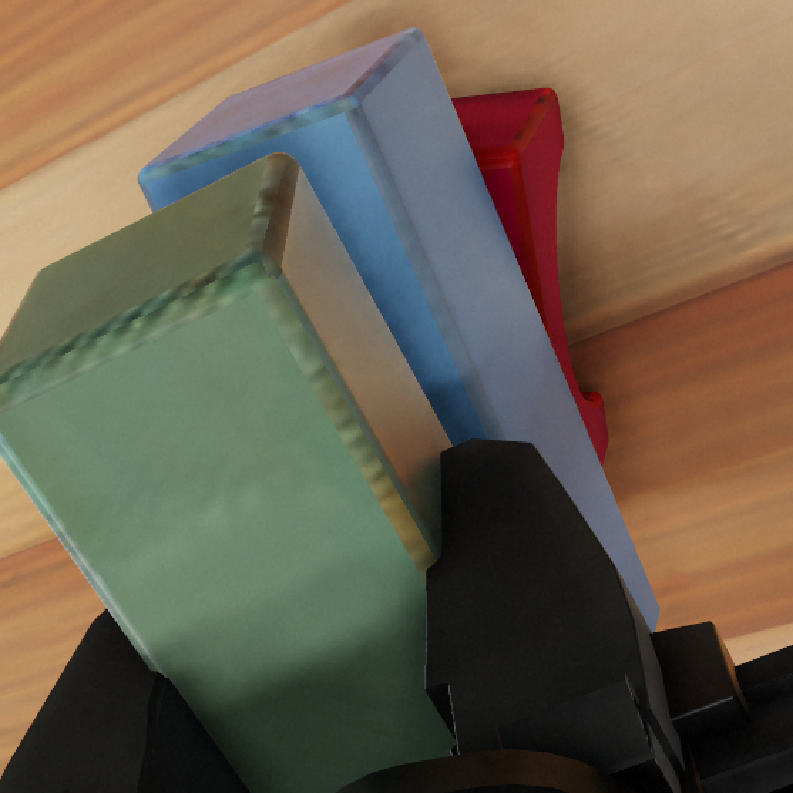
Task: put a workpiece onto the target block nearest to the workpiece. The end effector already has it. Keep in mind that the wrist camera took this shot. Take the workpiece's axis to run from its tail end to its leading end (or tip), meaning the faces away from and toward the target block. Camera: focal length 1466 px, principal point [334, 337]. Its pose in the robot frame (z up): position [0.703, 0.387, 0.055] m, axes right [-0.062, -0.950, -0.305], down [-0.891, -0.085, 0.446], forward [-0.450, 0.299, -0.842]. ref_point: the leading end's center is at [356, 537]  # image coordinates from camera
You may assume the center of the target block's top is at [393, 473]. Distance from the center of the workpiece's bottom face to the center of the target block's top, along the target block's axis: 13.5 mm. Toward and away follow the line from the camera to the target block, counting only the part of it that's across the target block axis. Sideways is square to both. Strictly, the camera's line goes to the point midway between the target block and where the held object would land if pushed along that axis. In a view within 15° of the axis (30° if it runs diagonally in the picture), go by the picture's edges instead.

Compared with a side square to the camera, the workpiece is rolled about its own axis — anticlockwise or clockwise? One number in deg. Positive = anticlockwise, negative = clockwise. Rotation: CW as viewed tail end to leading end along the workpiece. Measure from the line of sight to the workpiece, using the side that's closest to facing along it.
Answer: 29

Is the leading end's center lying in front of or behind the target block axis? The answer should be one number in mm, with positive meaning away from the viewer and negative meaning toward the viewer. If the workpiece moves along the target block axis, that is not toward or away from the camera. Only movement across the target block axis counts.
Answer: 0.2

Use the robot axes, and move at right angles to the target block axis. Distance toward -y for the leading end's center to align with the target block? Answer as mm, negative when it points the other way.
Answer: 0.4

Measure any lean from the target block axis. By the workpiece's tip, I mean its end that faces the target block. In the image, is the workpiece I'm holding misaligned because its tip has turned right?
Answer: No

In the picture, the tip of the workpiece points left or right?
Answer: left

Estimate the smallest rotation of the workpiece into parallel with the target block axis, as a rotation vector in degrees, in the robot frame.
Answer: [-16, -2, 0]

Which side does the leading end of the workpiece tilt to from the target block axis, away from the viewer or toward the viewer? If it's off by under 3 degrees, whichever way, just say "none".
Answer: away

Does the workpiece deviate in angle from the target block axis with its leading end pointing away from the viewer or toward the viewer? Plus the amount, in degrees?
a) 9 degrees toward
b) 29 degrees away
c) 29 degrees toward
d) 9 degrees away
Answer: d

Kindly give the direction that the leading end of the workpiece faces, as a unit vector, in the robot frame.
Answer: [-0.03, 0.28, -0.96]

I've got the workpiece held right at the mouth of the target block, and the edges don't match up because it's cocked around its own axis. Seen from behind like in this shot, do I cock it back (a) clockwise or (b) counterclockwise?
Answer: a

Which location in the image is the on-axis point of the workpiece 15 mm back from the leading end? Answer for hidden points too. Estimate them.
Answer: [354, 619]

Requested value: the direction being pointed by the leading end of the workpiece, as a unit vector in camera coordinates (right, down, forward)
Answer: [0.03, -0.43, 0.90]

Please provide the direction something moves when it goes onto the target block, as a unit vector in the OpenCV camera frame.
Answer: [0.30, -0.45, 0.84]

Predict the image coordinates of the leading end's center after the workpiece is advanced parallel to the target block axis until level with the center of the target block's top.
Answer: [389, 473]

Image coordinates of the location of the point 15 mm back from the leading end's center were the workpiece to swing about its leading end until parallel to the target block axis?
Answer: [313, 620]

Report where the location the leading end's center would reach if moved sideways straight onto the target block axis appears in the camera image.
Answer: [360, 537]
